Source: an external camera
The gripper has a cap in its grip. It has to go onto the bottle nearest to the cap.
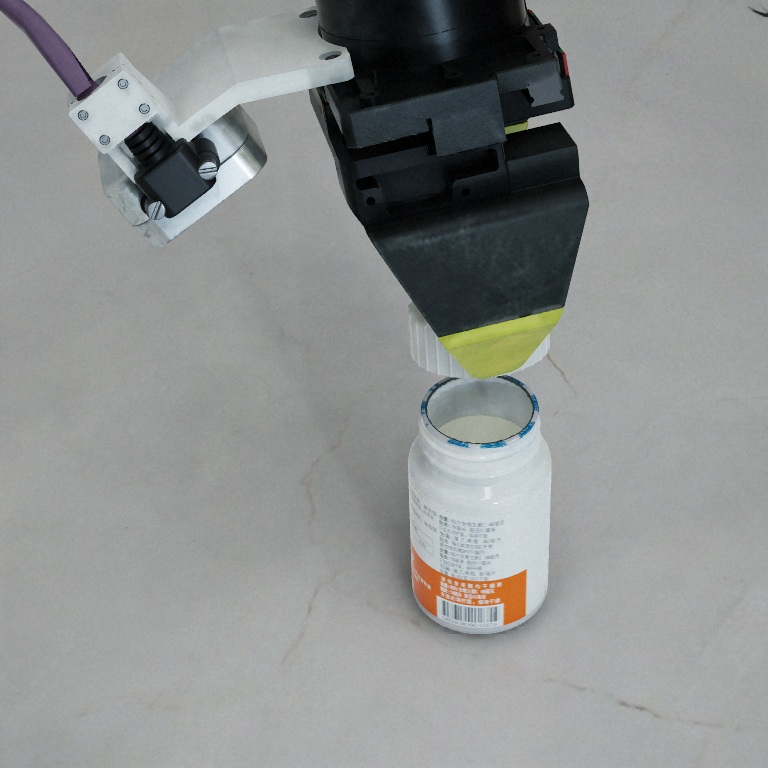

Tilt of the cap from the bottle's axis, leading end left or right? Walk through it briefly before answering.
Leading end at (480, 348)
10 mm back along its center line: (478, 318)
If it were straight, that would be at (480, 322)
The difference has a component of 1.9 px left
At about 3.36 px/mm, that's 1.9 / 3.36 = 0.6 mm
Its upper end leans asin(0.6 / 10) = 3° that way, so its leading end points right
Final answer: Right
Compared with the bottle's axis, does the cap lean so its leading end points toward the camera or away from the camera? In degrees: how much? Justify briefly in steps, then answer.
Leading end at (480, 348)
10 mm back along its center line: (478, 318)
If it were straight, that would be at (480, 322)
The difference has a component of 5.2 px away from the camera
At about 2.1 px/mm, that's 5.2 / 2.1 = 2.5 mm
Its upper end leans asin(2.5 / 10) = 14° that way, so its leading end points toward the camera
Final answer: 14° toward
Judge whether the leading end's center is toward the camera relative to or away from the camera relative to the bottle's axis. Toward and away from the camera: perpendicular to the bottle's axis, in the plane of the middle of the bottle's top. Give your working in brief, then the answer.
Leading end at (480, 348), bottle at (479, 407)
Gap along the axis ≈ 12.2 mm
Pushed straight on, it lands at (480, 379)
Its miss has a component of 27.9 px away from the camera
Scale that way ≈ 2.15 px/mm
Offset = 27.9 / 2.15 = 13.0 mm
Final answer: Away
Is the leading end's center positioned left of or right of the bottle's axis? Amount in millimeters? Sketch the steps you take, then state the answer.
Leading end at (480, 348), bottle at (479, 407)
Gap along the axis ≈ 12.2 mm
Pushed straight on, it lands at (480, 379)
Its miss has a component of 0.6 px right
Scale that way ≈ 3.32 px/mm
Offset = 0.6 / 3.32 = 0.2 mm
Final answer: 0.2 mm right
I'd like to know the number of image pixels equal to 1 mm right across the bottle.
3.3
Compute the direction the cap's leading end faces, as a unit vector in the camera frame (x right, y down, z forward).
[0.08, 0.90, 0.43]
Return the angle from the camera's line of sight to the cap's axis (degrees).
65
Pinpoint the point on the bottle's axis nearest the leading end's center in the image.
(479, 376)
